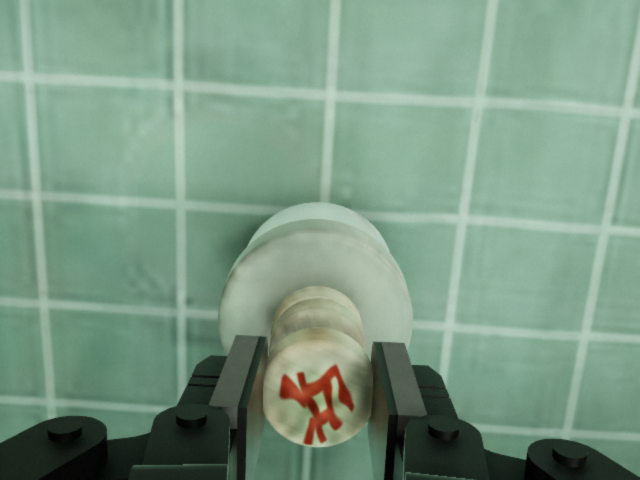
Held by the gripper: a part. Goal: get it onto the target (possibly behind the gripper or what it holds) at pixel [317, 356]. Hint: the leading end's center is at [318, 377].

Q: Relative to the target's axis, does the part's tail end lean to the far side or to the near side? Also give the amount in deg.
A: near side, 3°

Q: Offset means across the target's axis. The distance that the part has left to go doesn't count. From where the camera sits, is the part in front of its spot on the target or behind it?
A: in front

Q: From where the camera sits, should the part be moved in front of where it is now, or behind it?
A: behind

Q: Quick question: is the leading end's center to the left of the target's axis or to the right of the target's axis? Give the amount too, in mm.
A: right, 0.4 mm
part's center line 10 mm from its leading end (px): [317, 397]
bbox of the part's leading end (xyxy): [263, 325, 373, 427]
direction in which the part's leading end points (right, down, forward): [0.01, -0.24, 0.97]
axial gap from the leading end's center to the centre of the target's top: 19.1 mm
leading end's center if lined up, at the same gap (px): [316, 394]
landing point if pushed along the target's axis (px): [319, 340]
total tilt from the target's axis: 3°
